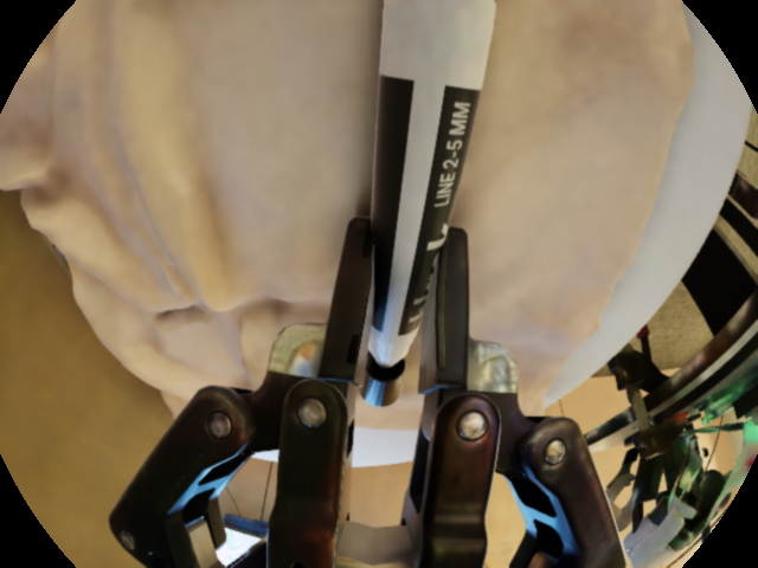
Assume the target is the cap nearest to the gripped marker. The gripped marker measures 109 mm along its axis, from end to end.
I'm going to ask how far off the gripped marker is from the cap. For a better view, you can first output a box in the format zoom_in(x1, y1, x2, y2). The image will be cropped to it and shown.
zoom_in(320, 260, 460, 400)
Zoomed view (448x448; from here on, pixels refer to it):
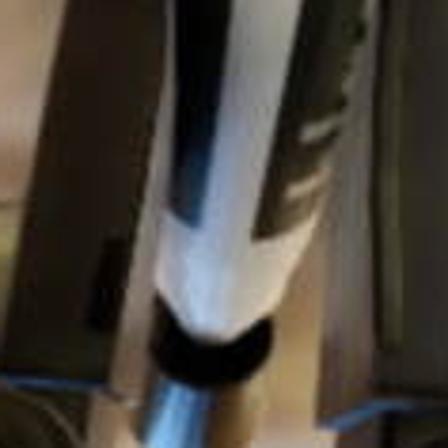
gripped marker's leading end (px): [212, 314]
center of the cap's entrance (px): [209, 329]
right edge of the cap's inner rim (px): [270, 341]
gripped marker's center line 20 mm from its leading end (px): [230, 219]
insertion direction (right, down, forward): [-0.08, 0.70, 0.71]

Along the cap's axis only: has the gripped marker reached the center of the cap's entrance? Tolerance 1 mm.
yes
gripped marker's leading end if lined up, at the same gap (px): [210, 327]
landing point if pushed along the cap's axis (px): [212, 316]

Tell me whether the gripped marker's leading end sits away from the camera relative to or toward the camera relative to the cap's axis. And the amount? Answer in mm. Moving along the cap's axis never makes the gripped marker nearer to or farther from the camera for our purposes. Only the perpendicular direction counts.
2 mm away

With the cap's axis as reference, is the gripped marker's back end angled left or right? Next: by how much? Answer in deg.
0.4° left
